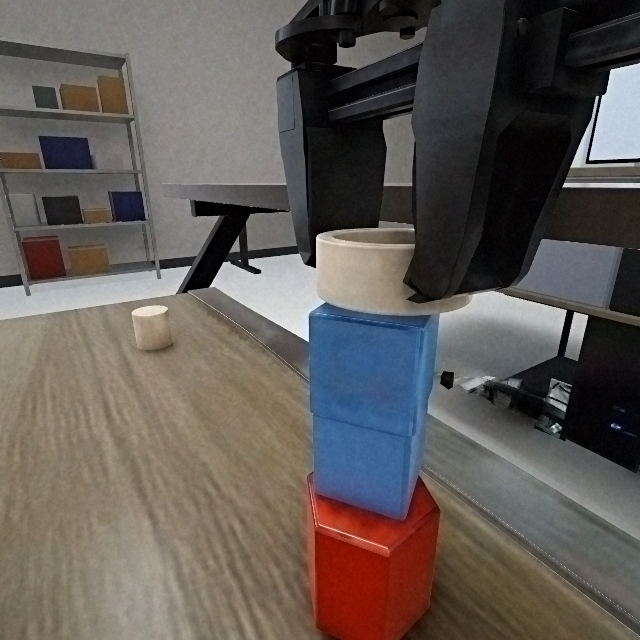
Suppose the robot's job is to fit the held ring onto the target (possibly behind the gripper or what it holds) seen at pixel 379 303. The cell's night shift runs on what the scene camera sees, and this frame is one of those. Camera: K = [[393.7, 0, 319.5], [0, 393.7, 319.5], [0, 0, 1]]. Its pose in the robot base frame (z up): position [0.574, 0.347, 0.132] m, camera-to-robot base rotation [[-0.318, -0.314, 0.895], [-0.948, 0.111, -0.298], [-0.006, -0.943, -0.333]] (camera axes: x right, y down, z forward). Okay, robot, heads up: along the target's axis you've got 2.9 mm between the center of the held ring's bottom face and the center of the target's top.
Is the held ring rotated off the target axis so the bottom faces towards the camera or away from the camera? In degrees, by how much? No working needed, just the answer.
towards, 1 degree
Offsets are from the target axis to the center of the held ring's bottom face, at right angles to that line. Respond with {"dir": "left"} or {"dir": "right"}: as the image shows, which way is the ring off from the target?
{"dir": "right"}
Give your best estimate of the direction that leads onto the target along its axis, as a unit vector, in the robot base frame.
[0.00, 0.00, -1.00]
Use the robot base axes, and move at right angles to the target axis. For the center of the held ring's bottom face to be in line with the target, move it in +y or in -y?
+y
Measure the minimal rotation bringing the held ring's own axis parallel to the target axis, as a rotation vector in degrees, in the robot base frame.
[0, -1, 0]
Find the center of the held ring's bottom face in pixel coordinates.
(391, 293)
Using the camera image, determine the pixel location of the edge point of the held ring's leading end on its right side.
(470, 296)
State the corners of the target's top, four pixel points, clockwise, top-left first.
(306, 312), (347, 285), (443, 295), (424, 328)
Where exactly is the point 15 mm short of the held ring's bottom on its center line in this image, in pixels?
(395, 236)
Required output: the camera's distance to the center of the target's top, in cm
10.9 cm
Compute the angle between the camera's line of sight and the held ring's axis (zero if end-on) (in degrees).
76 degrees
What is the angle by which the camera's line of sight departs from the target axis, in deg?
73 degrees
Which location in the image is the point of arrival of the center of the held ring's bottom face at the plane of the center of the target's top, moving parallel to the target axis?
(391, 303)
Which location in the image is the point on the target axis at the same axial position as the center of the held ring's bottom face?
(379, 292)
